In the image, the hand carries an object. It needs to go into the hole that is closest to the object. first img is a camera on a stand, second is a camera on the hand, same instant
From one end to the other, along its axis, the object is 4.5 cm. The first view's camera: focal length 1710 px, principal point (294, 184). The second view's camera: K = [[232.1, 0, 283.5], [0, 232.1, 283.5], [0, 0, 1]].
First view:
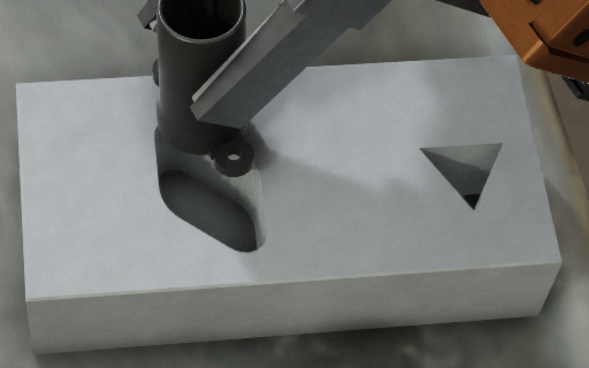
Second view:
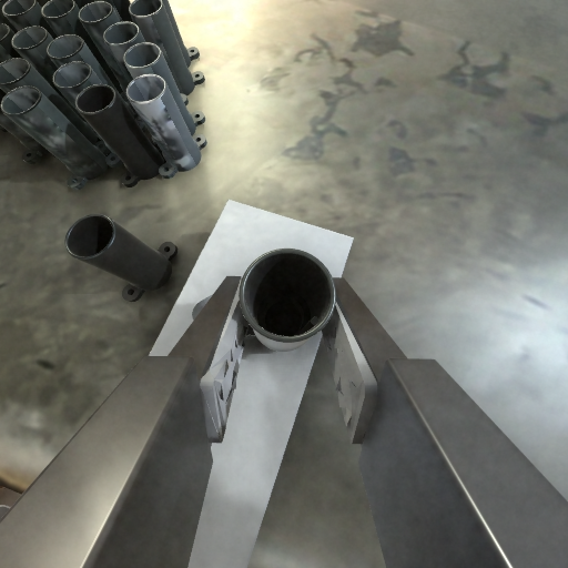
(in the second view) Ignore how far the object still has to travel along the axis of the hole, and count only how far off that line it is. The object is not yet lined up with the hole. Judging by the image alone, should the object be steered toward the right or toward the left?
Toward the left

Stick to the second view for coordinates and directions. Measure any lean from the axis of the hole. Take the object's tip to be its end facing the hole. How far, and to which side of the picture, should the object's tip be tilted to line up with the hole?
4° to the right

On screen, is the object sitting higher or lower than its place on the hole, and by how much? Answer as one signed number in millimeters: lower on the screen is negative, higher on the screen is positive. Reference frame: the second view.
-5.9 mm
